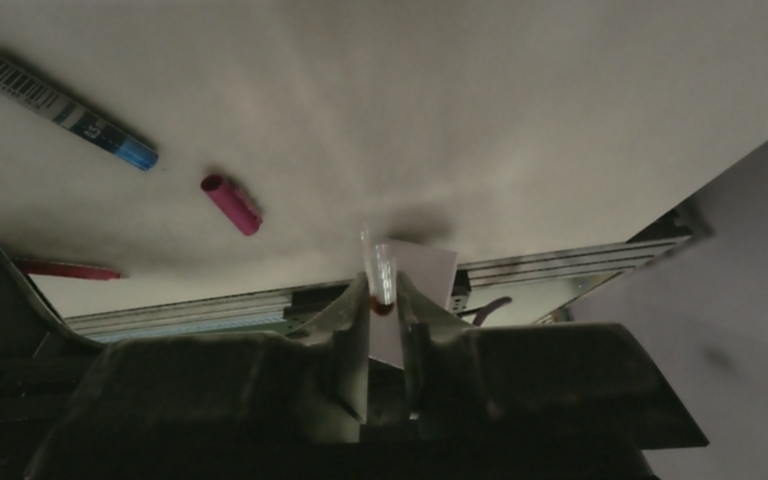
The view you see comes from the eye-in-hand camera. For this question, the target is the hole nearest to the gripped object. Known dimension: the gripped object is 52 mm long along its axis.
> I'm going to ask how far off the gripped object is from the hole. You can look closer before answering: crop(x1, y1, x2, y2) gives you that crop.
crop(320, 210, 450, 340)
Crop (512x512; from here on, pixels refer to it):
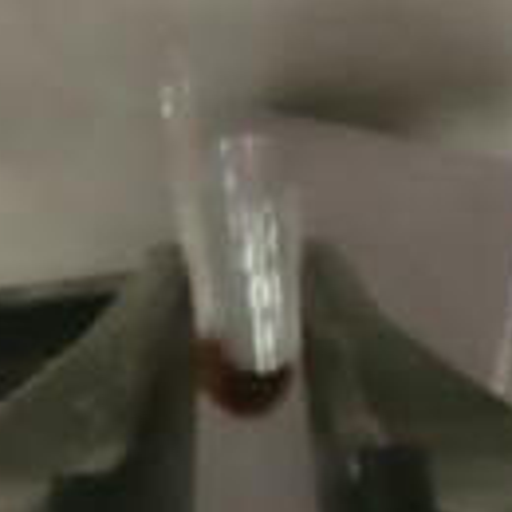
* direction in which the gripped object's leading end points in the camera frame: [0.05, 0.68, 0.73]
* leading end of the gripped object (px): (250, 331)
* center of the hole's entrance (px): (239, 372)
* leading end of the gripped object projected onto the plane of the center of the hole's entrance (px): (292, 382)
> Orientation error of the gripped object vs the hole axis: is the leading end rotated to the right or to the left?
left
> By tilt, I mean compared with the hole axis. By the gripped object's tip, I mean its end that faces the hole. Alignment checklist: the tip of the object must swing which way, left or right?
right
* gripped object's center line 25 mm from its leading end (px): (239, 224)
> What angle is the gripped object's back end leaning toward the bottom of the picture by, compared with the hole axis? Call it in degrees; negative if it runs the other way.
-16
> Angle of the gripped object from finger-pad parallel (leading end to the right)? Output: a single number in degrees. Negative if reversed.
-1
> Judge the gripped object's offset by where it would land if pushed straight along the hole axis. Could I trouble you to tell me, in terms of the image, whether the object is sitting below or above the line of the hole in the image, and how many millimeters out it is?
Below, 2.1 mm
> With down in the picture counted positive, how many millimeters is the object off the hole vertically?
2.1 mm
